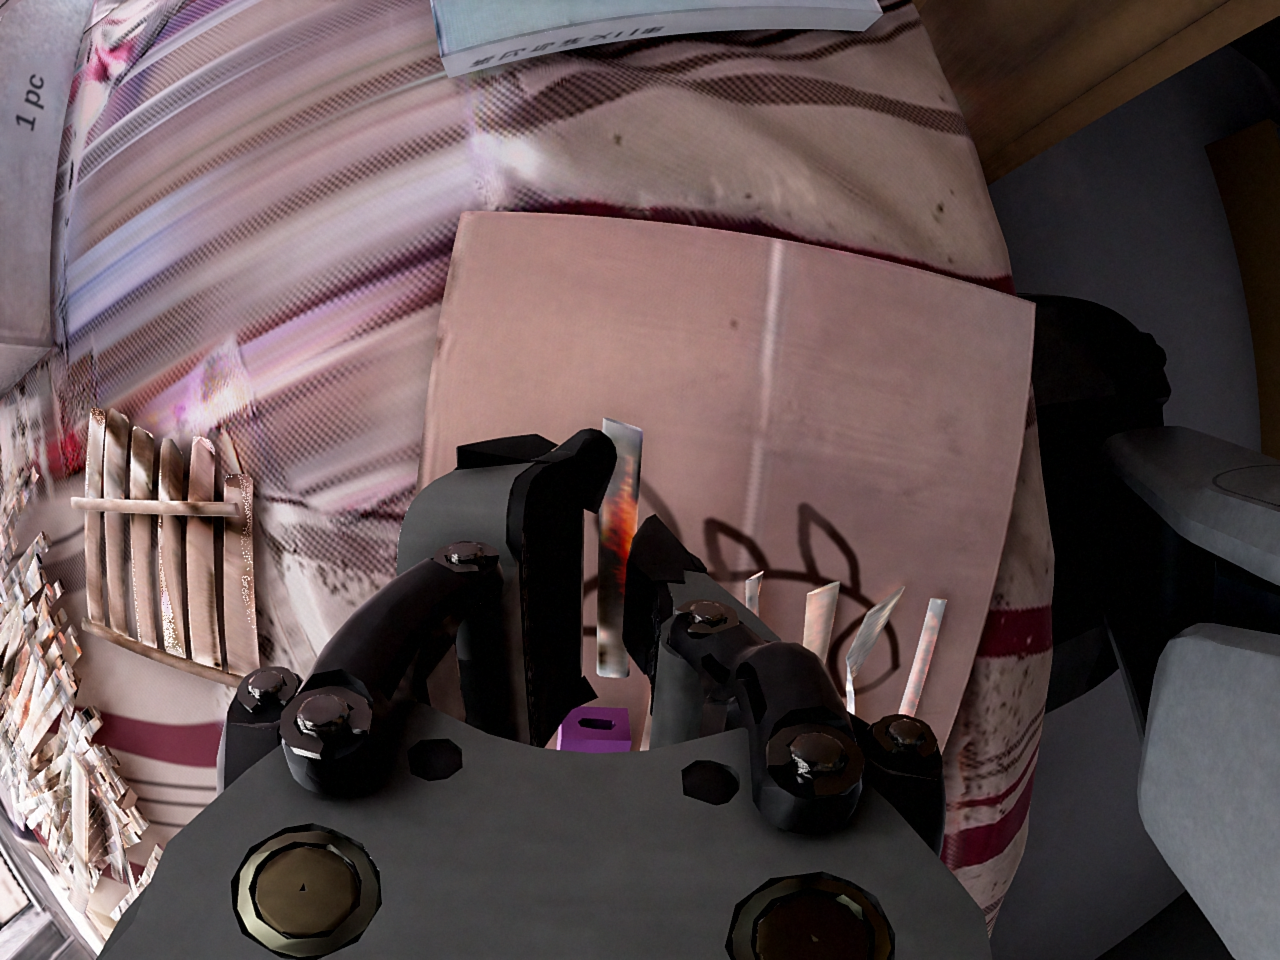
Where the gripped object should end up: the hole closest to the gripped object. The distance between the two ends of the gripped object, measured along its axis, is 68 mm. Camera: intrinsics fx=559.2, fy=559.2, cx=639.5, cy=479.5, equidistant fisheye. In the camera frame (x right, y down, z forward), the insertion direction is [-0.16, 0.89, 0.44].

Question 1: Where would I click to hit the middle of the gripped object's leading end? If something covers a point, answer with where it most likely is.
(613, 675)

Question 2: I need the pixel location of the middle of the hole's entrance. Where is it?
(596, 723)

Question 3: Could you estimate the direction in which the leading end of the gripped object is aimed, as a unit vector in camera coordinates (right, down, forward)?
[-0.06, 0.94, 0.34]

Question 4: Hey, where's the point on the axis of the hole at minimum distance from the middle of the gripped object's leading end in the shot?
(600, 703)

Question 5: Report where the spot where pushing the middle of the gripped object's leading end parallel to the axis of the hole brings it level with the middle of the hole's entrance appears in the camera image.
(609, 696)

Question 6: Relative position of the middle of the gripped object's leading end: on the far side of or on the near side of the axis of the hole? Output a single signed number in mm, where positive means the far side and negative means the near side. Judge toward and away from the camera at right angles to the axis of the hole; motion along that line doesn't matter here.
10.4

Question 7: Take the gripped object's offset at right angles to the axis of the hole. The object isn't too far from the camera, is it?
Yes, it is.

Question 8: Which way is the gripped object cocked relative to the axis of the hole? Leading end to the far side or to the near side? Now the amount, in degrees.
6 degrees to the near side

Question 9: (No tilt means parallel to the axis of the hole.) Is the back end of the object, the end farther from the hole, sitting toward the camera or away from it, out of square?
Away from it

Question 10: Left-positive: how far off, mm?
-1.8 mm

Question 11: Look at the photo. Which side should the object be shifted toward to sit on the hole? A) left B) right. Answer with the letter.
A

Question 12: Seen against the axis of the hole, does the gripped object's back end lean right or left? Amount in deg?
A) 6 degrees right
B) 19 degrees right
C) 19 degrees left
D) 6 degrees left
D
